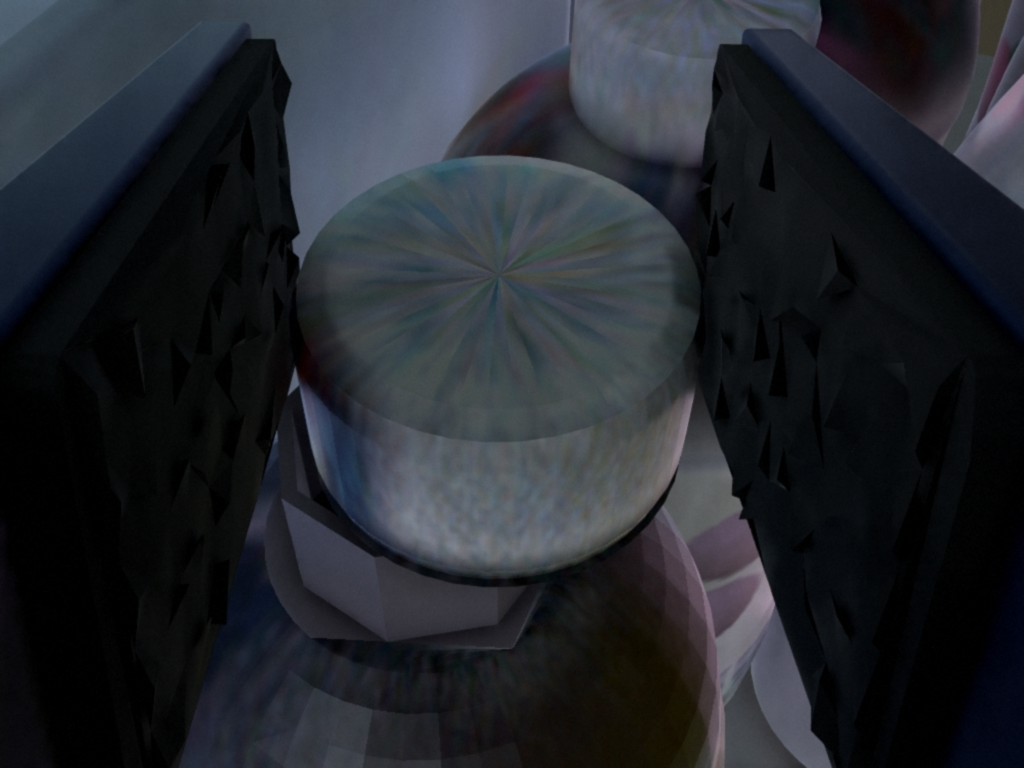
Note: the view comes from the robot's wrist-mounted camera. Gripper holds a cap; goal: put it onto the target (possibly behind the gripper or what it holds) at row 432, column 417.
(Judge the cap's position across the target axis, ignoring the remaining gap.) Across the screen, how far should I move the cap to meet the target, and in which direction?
7.1 mm to the left
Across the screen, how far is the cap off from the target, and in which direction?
7.1 mm to the right
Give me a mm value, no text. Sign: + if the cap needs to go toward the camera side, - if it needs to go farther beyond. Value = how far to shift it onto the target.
-2.1
